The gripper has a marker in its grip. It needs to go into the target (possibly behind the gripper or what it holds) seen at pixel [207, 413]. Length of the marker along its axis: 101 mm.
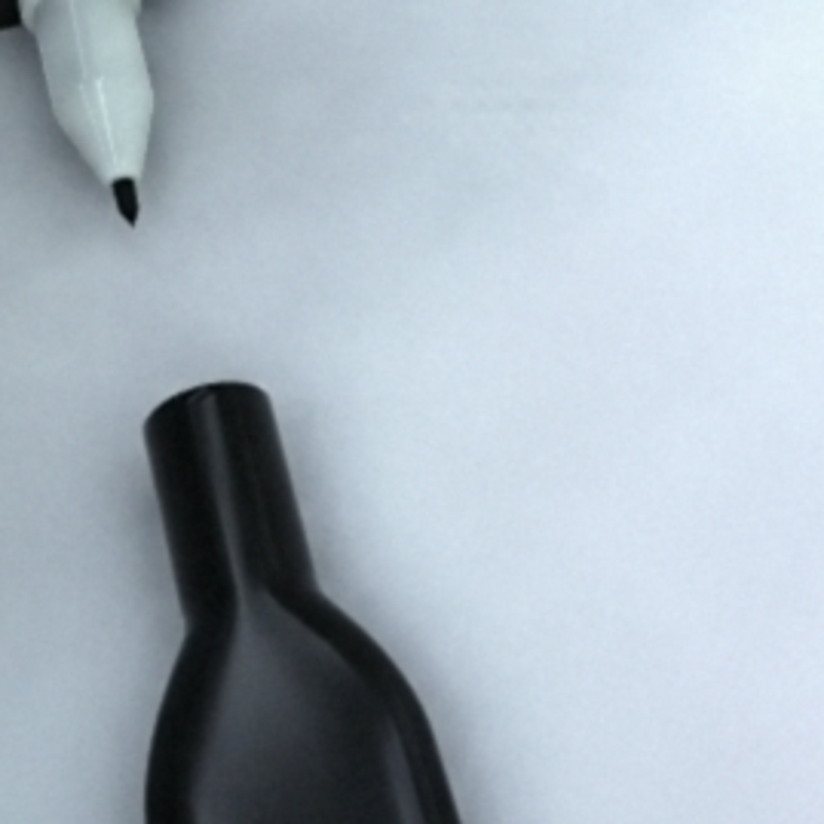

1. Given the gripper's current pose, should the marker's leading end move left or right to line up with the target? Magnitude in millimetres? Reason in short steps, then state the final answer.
Leading end at (133, 228), target at (207, 413)
Gap along the axis ≈ 21.9 mm
Pushed straight in, it lands at (181, 439)
Its miss has a component of 30.5 px left
Scale that way ≈ 13.27 px/mm
Offset = 30.5 / 13.27 = 2.3 mm
Final answer: 2.3 mm right
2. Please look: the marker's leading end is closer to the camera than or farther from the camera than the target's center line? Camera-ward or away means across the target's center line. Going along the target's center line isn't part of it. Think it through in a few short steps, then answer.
Leading end at (133, 228), target at (207, 413)
Gap along the axis ≈ 21.9 mm
Pushed straight in, it lands at (181, 439)
Its miss has a component of 18.1 px farther from the camera
Scale that way ≈ 6.0 px/mm
Offset = 18.1 / 6.0 = 3.0 mm
Final answer: Farther
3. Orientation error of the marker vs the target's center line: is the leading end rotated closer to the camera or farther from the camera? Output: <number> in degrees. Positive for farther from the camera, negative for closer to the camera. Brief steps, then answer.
Leading end at (133, 228)
20 mm back along its center line: (93, 56)
If it were straight, that would be at (95, 63)
The difference has a component of 7.5 px closer to the camera
At about 7.12 px/mm, that's 7.5 / 7.12 = 1.1 mm
Its tail end leans asin(1.1 / 20) = 3° that way, so its leading end points farther from the camera
Final answer: 3
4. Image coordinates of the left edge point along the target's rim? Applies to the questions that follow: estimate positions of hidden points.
(150, 428)
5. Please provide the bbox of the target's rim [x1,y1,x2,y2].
[150, 384, 261, 442]
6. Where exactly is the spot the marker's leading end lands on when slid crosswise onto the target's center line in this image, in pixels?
(156, 202)
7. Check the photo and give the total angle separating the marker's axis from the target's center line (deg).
3
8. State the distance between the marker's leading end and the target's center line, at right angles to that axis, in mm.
3.8
